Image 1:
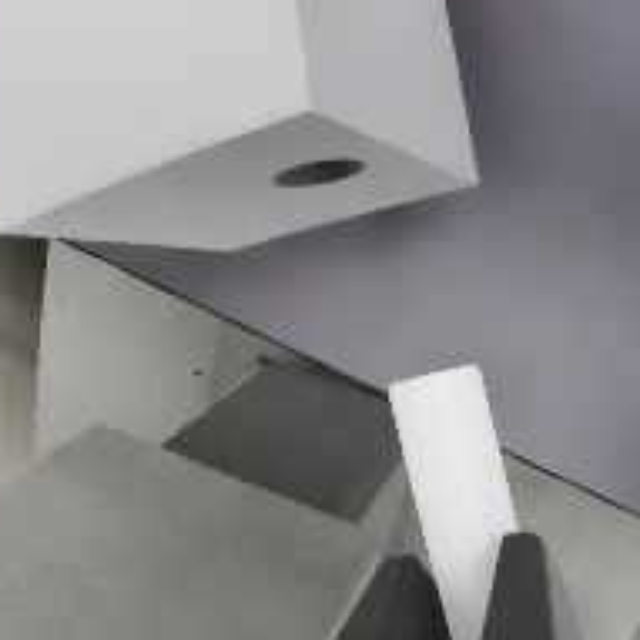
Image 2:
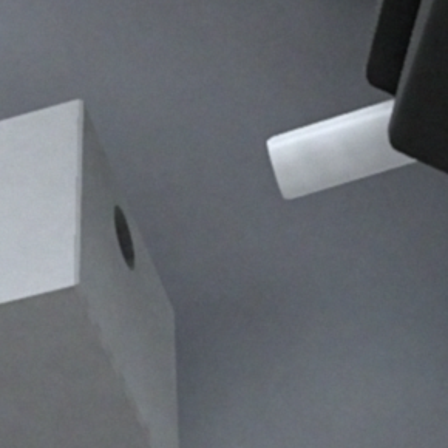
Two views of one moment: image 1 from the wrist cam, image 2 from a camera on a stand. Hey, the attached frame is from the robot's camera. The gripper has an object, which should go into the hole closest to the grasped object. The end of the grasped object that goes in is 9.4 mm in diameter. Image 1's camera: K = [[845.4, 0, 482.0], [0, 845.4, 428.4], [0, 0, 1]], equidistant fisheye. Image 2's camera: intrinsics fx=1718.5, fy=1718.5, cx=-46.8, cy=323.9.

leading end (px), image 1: (432,375)
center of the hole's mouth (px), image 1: (319,173)
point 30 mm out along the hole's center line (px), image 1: (368,452)
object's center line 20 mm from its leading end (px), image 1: (478,563)
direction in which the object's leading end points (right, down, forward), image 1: [-0.23, -0.97, -0.06]
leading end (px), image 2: (276,169)
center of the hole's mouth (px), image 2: (124,237)
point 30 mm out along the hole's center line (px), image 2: (323,187)
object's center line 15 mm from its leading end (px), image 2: (375,139)
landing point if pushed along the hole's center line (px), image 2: (126,208)
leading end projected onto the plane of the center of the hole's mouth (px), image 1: (393,155)
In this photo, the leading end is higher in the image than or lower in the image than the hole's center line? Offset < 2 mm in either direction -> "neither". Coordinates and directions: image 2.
higher
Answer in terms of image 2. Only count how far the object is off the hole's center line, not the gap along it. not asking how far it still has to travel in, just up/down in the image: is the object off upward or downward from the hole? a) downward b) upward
b
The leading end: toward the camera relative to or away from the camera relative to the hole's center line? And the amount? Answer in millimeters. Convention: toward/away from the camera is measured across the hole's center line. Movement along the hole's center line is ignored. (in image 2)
away, 7.1 mm
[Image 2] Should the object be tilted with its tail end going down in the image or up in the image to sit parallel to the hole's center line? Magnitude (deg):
down, 3 degrees
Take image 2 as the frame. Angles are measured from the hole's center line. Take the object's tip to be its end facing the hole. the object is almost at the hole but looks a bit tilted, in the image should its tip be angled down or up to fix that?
its tip should be angled up.
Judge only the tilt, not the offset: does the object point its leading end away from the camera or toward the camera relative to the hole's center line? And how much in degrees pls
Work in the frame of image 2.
toward, 3 degrees
